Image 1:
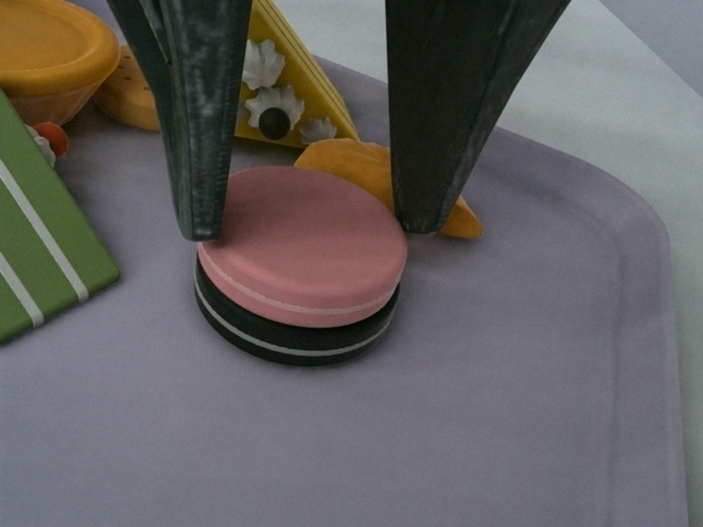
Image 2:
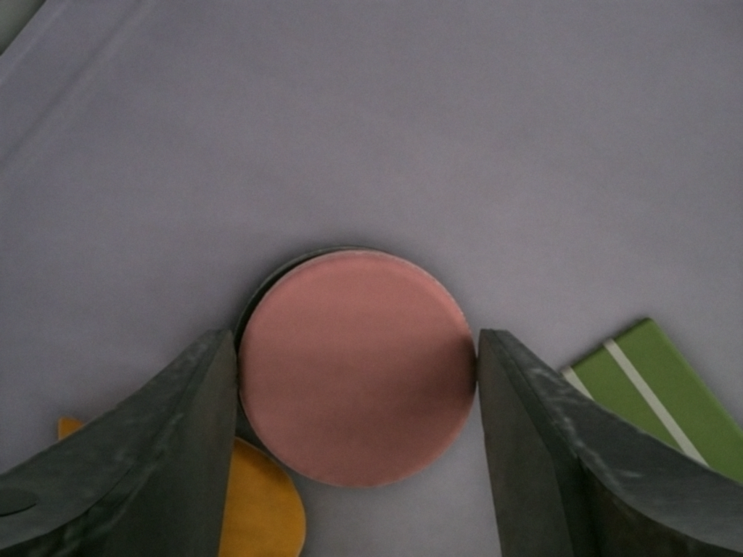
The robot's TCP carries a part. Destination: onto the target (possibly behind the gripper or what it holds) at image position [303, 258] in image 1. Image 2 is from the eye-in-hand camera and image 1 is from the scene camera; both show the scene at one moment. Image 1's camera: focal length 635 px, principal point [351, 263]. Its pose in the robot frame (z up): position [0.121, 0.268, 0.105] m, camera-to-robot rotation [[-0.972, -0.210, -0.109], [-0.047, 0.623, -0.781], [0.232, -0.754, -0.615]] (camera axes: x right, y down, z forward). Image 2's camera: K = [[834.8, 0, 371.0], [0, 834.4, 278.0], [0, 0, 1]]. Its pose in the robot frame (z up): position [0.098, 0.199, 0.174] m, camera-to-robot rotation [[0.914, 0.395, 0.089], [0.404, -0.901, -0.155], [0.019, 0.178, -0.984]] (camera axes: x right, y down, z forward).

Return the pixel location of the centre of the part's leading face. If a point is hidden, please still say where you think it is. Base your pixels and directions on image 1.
[299, 259]

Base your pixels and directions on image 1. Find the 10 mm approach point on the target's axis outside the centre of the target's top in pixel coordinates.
[311, 223]

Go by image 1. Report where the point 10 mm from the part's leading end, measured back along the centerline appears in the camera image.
[308, 223]

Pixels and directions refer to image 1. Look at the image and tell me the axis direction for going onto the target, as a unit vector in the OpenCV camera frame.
[-0.23, 0.75, 0.61]

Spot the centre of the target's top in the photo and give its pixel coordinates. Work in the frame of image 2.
[347, 369]

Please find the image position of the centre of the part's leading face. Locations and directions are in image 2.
[358, 360]

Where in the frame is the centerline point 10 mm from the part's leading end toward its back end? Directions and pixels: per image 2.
[357, 375]

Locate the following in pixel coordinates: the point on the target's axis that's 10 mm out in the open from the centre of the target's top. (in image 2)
[347, 384]

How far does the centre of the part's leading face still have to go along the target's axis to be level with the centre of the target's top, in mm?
1.9 mm

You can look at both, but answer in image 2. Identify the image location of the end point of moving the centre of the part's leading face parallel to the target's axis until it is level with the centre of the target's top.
[358, 357]

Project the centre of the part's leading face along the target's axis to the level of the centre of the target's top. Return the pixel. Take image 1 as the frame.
[297, 265]

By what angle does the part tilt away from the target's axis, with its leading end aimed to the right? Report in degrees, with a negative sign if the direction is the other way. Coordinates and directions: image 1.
-0.9

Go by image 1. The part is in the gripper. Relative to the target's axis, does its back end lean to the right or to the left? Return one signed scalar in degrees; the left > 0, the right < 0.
-0.9

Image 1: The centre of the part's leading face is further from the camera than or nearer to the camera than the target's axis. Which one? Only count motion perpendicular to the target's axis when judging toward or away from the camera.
nearer

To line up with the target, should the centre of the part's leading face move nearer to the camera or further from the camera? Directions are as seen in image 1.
further

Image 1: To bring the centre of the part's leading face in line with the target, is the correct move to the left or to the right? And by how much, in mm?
0.8 mm right

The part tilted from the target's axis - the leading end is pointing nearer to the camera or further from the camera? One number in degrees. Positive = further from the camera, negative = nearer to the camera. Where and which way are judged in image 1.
-0.9
